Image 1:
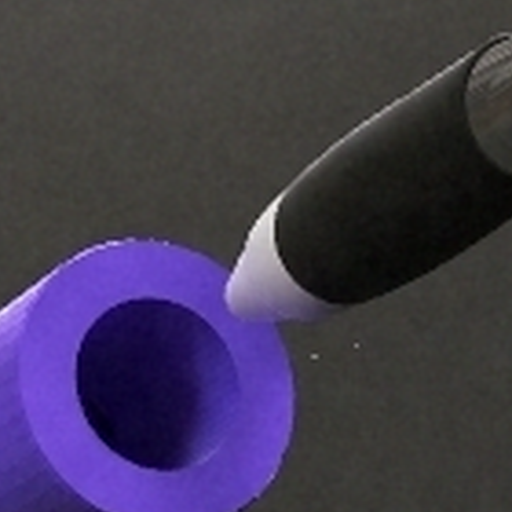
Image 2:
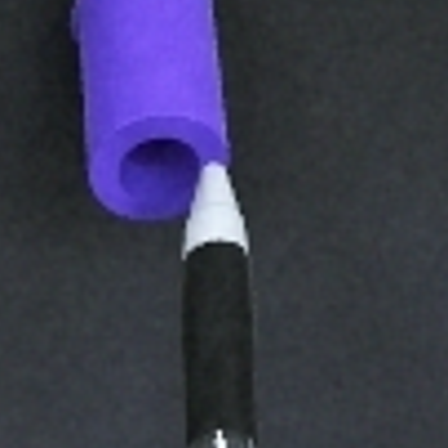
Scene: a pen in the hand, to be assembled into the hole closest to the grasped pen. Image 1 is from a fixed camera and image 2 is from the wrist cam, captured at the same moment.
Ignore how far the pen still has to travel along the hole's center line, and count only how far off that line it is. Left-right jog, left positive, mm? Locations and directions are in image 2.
9.0 mm
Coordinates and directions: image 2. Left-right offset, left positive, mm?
-9.0 mm
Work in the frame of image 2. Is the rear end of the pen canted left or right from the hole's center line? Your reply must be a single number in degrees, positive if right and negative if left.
-3
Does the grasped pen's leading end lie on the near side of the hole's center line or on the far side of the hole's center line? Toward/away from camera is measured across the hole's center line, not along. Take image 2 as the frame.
Near side
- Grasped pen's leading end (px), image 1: (247, 297)
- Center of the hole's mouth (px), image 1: (158, 383)
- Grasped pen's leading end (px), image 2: (213, 170)
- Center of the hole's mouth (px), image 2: (158, 170)
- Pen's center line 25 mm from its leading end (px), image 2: (216, 295)
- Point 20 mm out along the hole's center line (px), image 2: (166, 265)
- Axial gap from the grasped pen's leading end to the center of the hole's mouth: 3.5 mm
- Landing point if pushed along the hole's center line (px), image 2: (211, 154)
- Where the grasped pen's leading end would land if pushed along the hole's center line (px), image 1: (229, 309)
